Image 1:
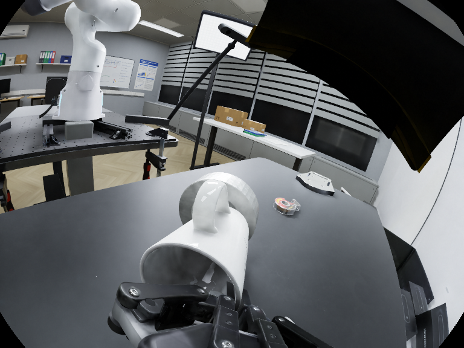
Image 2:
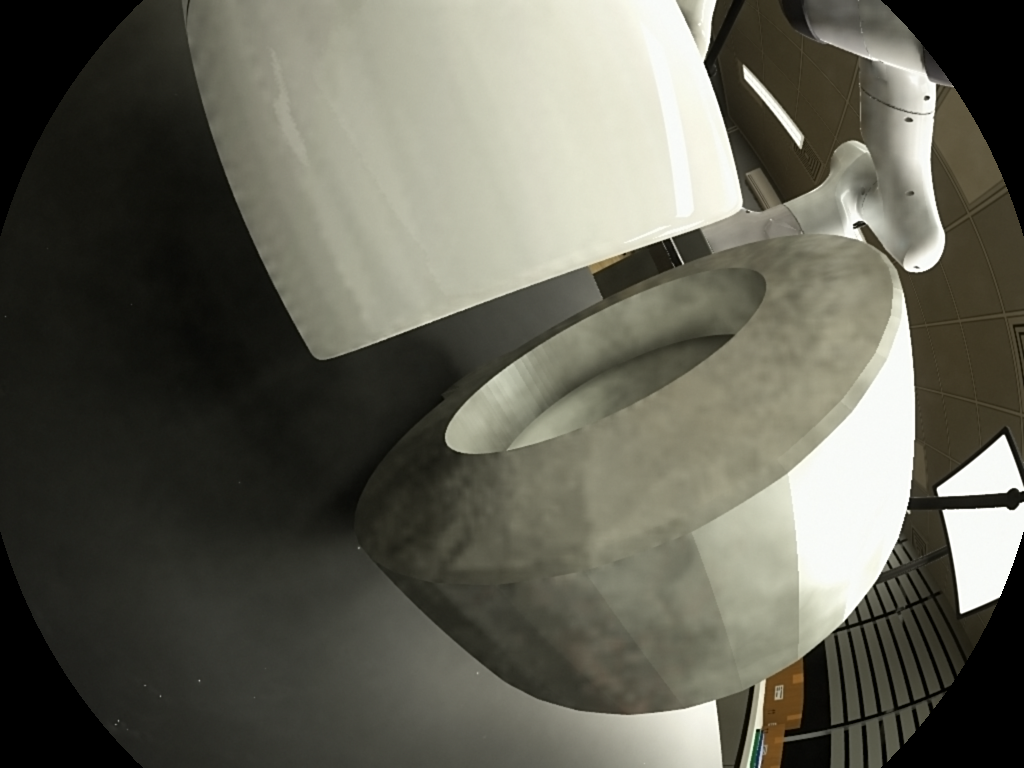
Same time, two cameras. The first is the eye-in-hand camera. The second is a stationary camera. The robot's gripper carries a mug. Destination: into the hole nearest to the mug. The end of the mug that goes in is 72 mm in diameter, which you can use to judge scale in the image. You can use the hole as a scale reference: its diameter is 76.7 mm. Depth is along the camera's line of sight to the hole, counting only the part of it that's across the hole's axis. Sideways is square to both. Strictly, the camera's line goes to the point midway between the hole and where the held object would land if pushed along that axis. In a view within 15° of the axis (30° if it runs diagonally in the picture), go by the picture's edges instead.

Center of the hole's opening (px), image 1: [214, 218]
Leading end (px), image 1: [223, 229]
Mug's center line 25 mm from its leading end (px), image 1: [218, 237]
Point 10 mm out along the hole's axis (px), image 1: [212, 221]
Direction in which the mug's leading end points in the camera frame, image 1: [0.19, -0.10, 0.98]
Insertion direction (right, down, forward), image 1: [0.26, -0.28, 0.92]
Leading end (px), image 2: [522, 266]
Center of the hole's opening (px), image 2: [595, 343]
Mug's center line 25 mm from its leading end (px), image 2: [467, 128]
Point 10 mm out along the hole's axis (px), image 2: [574, 302]
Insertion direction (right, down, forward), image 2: [0.50, 0.84, 0.21]
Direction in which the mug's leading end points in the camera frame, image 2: [0.35, 0.88, 0.33]
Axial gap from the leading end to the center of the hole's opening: 21.1 mm
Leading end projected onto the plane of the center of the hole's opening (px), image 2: [585, 378]
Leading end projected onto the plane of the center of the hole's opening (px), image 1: [227, 221]
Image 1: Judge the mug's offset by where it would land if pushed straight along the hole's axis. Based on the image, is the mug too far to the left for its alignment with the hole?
No
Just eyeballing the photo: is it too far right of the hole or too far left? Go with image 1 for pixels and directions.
It's too far right.
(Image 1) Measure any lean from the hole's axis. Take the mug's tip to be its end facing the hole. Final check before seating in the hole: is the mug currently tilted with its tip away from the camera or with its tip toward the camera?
It is tilted with its tip 11° away from the camera.
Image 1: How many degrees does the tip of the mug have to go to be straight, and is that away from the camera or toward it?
11°, toward the camera
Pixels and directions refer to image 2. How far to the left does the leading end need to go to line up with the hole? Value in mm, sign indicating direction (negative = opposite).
-4.9
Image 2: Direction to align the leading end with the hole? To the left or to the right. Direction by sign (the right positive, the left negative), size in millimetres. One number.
4.9
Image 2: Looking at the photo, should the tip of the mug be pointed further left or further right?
It should be pointed further right.
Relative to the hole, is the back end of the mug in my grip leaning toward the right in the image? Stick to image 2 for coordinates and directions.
Yes
